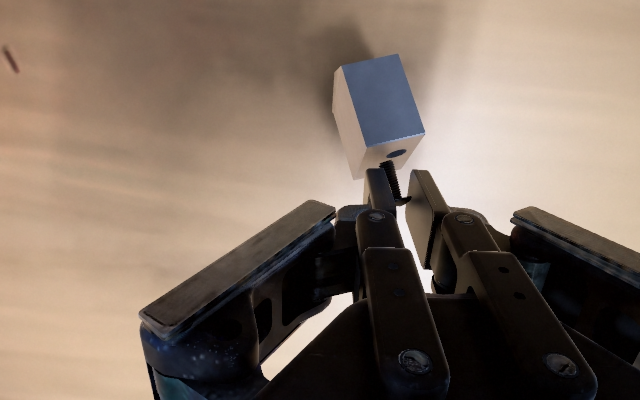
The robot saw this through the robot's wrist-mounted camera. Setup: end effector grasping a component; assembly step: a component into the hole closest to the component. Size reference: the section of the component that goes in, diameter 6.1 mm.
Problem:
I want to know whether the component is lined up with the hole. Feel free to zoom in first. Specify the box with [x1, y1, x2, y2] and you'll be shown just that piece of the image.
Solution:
[320, 140, 420, 240]
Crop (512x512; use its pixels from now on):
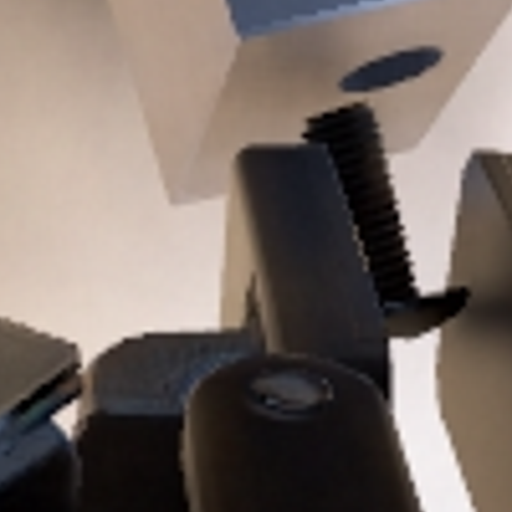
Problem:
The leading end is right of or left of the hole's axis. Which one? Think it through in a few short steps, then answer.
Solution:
Leading end at (334, 108), hole at (391, 70)
Gap along the axis ≈ 3.1 mm
Pushed straight in, it lands at (323, 71)
Its miss has a component of 65.1 px left
Scale that way ≈ 13.05 px/mm
Offset = 65.1 / 13.05 = 5.0 mm
Final answer: Left
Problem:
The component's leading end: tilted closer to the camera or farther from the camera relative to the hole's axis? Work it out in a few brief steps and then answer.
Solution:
If it were straight, the component would be seen about 74° from end-on
It's seen about 86° from end-on
Its rear end leans 86 - 74 = 12° farther from the camera, so its leading end points closer to the camera
Final answer: Closer
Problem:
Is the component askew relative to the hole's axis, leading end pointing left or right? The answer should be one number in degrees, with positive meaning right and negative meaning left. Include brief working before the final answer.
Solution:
Leading end at (334, 108)
10 mm back along its center line: (365, 235)
If it were straight, that would be at (373, 230)
The difference has a component of 9.8 px left
At about 13.33 px/mm, that's 9.8 / 13.33 = 0.7 mm
Its rear end leans asin(0.7 / 10) = 4° that way, so its leading end points right
Final answer: 4
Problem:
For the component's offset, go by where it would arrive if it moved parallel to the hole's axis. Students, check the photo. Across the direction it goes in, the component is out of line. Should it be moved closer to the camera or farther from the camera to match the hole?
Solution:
Farther
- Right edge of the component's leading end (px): (374, 98)
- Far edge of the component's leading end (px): (336, 110)
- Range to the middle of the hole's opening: 17.9 cm
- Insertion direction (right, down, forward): [-0.26, -0.94, 0.23]
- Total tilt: 13°
